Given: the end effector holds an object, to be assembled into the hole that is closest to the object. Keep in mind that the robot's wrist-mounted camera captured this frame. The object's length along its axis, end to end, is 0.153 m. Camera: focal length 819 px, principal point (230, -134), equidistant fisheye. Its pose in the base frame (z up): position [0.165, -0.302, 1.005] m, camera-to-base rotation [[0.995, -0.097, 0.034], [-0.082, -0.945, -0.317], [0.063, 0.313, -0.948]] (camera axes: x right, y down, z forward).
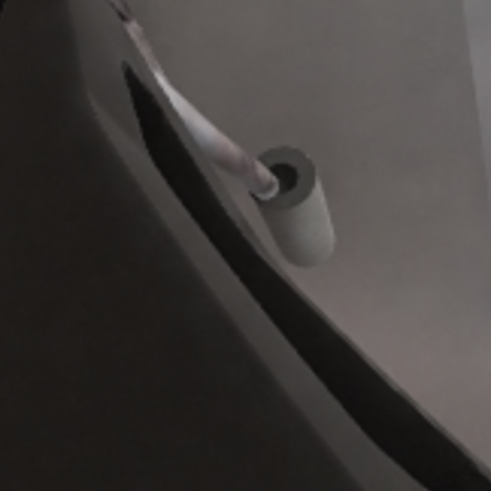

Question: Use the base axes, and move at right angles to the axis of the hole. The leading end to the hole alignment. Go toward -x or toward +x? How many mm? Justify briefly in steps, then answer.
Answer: Move to the right ≈ 3.2 mm, along [0.96, 0.24, -0.15]
Move further from the camera ≈ 2.1 mm, along [-0.24, 0.43, -0.87]
x: 3.2 × 0.96 + 2.1 × -0.24 = 2.6 mm
=> 2.6 mm +x

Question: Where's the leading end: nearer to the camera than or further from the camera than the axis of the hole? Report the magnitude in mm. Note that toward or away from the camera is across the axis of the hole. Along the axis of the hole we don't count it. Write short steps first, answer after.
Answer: Leading end at (265, 186), hole at (281, 177)
Gap along the axis ≈ 4.0 mm
Pushed straight in, it lands at (269, 193)
Its miss has a component of 10.3 px nearer to the camera
Scale that way ≈ 4.97 px/mm
Offset = 10.3 / 4.97 = 2.1 mm
=> 2.1 mm nearer

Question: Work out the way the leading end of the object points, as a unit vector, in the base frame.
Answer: [0.32, -0.80, -0.51]

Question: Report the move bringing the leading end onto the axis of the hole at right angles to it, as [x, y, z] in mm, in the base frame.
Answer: [2.6, 1.7, -2.3]

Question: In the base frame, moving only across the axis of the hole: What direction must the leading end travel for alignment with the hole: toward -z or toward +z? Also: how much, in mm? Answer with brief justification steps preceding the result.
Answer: Move to the right ≈ 3.2 mm, along [0.96, 0.24, -0.15]
Move further from the camera ≈ 2.1 mm, along [-0.24, 0.43, -0.87]
z: 3.2 × -0.15 + 2.1 × -0.87 = -2.3 mm
=> 2.3 mm -z

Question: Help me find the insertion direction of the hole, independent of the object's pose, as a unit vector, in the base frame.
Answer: [0.15, -0.87, -0.47]

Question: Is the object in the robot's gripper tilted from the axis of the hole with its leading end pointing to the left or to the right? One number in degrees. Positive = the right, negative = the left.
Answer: 11

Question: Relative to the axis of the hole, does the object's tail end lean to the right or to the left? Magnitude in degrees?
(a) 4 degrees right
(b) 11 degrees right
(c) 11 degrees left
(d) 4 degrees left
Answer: c

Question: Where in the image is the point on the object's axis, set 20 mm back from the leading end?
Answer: (226, 157)

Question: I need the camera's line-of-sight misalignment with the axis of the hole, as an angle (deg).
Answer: 22

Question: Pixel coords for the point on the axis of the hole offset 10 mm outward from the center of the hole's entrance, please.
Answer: (273, 158)

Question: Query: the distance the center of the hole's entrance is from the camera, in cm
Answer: 15.4 cm
